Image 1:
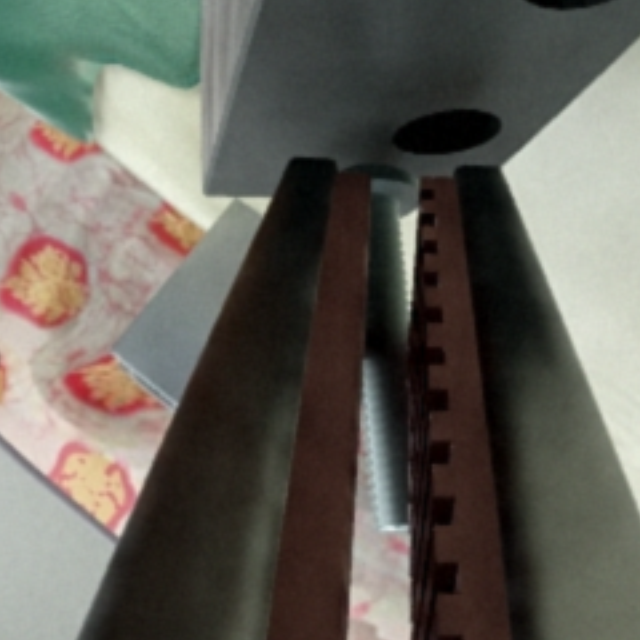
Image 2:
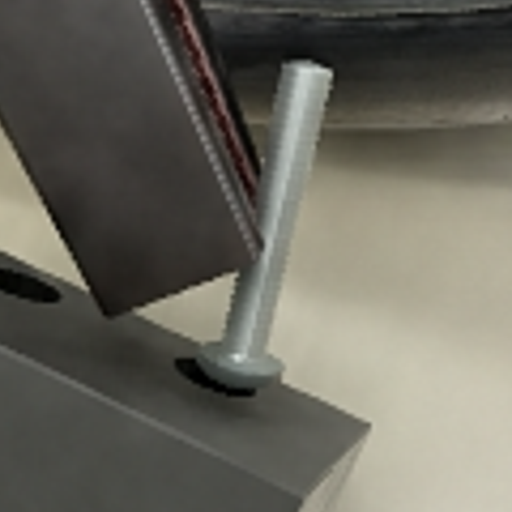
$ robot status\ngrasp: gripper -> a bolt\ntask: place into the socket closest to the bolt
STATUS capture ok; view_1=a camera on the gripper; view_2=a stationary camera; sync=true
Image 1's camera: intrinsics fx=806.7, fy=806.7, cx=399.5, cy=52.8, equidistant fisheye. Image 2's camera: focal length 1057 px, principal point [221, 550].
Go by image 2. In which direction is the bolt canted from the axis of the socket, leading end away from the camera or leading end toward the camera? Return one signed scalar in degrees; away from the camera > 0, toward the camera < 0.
1
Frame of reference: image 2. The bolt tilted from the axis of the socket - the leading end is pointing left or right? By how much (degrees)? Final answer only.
Right, 7°
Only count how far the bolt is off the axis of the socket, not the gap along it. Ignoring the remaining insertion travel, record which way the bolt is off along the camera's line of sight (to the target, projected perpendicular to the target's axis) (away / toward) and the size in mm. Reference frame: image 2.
Toward, 8.9 mm
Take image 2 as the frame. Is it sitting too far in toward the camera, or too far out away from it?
Too far in toward the camera
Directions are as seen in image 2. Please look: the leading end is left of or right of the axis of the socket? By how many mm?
Right, 2.8 mm
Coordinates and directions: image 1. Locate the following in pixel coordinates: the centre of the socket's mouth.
[447, 133]
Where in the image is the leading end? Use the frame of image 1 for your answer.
[367, 175]
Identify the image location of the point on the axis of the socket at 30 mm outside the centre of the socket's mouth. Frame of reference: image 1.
[488, 413]
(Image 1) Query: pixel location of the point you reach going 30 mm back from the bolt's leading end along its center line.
[396, 452]
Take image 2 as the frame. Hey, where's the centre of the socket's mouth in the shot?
[215, 376]
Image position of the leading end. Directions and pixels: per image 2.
[235, 382]
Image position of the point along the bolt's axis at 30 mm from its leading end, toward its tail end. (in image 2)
[292, 136]
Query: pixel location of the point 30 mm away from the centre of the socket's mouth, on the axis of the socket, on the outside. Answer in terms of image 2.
[295, 156]
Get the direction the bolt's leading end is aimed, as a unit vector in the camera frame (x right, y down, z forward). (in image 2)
[-0.21, 0.86, 0.46]
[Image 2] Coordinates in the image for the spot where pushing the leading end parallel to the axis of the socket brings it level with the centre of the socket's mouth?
[227, 403]
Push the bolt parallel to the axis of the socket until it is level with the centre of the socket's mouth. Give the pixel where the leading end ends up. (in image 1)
[365, 150]
